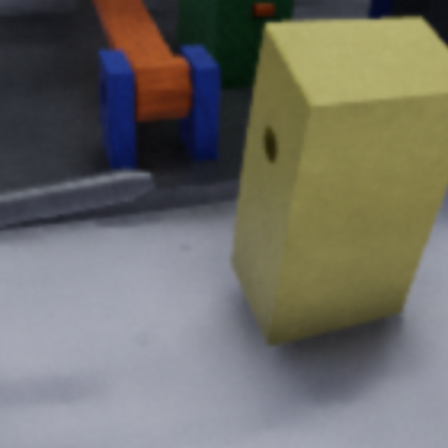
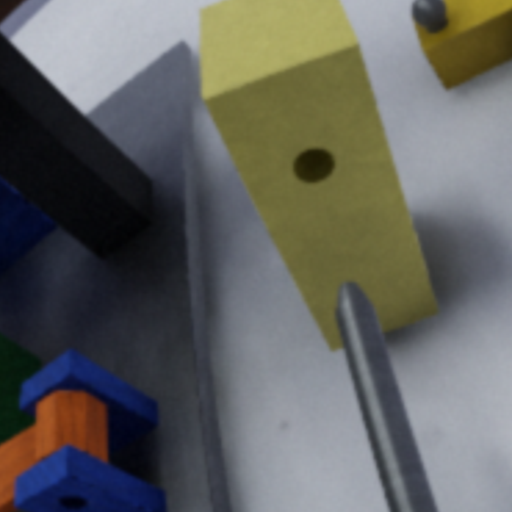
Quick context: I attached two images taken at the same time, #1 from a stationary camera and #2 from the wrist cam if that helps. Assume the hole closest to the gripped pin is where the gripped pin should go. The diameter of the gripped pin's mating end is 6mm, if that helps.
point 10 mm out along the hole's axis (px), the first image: (221, 149)
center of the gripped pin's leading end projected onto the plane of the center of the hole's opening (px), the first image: (265, 165)
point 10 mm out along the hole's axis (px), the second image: (323, 202)

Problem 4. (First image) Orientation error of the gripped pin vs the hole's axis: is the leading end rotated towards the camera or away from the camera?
towards

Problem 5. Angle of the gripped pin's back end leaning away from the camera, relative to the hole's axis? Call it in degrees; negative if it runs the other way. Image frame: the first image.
6

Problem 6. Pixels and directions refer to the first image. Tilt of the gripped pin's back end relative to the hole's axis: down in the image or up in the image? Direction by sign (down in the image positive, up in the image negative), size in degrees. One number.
4
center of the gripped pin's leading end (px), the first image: (152, 179)
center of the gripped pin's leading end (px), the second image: (347, 285)
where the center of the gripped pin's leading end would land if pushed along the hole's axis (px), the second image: (321, 192)
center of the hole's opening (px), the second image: (313, 165)
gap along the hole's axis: 23.3 mm
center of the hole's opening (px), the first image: (270, 144)
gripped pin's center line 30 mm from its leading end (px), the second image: (399, 465)
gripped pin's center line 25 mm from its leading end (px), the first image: (27, 203)

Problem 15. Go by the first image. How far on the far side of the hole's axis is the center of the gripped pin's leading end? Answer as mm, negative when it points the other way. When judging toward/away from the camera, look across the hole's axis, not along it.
4.6
